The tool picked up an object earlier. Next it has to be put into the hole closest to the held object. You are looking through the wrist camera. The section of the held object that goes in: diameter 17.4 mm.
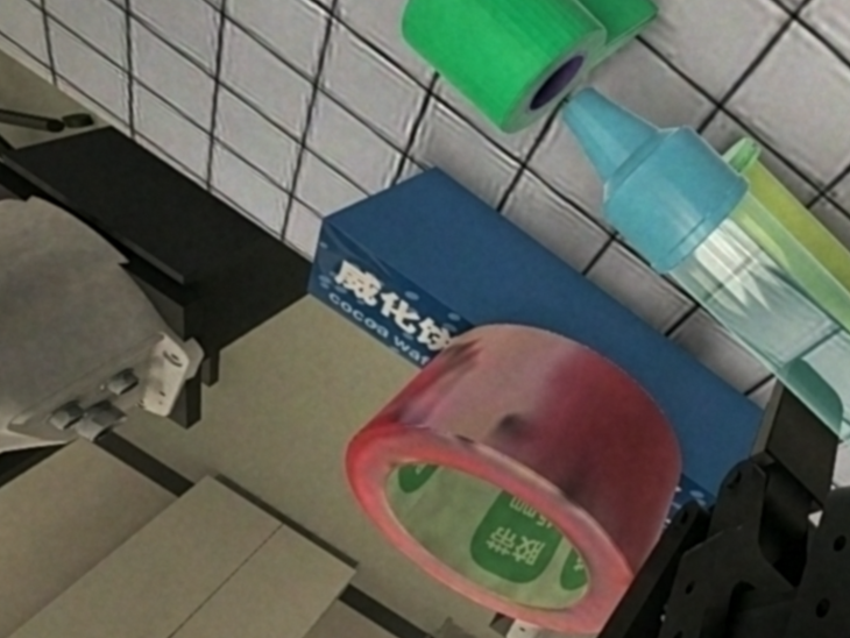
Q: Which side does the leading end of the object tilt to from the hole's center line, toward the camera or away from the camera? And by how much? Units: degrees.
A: 3.4° away
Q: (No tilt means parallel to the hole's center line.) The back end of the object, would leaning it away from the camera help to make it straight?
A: Yes
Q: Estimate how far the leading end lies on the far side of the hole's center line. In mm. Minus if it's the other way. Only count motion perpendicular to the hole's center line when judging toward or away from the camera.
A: -4
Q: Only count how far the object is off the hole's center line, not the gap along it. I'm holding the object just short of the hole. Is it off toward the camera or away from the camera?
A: It's off toward the camera.
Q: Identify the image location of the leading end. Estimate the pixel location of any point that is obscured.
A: (575, 101)
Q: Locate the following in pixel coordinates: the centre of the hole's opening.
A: (557, 83)
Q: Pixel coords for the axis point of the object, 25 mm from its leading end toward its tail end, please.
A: (644, 168)
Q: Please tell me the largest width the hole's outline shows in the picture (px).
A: 75
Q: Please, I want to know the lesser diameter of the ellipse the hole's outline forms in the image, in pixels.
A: 18
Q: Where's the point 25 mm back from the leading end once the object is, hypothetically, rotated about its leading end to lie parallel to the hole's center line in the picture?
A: (645, 168)
